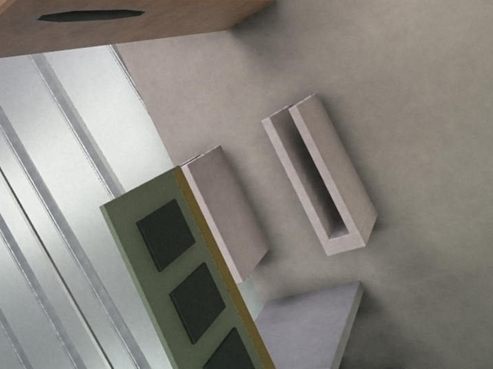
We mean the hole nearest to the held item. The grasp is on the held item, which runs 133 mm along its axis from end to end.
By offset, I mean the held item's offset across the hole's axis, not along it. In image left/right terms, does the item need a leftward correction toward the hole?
No
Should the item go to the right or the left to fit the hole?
It should go to the right.
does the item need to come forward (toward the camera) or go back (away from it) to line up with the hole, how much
forward, 15.5 mm
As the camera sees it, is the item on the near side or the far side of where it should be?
the far side
